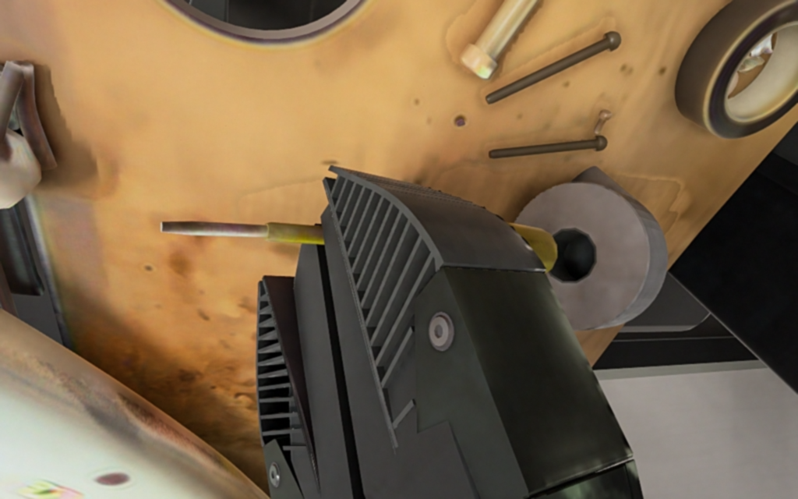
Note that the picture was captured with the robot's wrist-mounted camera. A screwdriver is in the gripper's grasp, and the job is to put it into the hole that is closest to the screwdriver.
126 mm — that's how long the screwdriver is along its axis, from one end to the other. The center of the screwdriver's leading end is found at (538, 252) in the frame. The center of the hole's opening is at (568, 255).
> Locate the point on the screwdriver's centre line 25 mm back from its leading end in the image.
(492, 249)
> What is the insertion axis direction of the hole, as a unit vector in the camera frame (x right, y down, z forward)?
[0.71, 0.07, 0.70]
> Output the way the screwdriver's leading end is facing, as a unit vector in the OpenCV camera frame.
[0.79, 0.05, 0.61]
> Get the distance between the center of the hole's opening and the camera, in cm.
20.5 cm
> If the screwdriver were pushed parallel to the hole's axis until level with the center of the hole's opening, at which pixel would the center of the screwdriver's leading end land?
(572, 256)
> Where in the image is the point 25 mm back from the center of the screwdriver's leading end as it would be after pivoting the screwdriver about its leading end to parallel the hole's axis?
(500, 248)
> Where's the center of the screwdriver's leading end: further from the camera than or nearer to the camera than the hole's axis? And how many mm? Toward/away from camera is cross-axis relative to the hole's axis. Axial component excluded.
2 mm nearer
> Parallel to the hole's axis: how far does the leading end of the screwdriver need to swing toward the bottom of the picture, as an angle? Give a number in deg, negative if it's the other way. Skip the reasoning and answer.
1.4
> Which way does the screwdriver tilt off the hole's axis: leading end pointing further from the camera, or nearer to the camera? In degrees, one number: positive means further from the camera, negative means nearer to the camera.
-6.7
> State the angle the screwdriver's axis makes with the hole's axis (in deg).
6.9
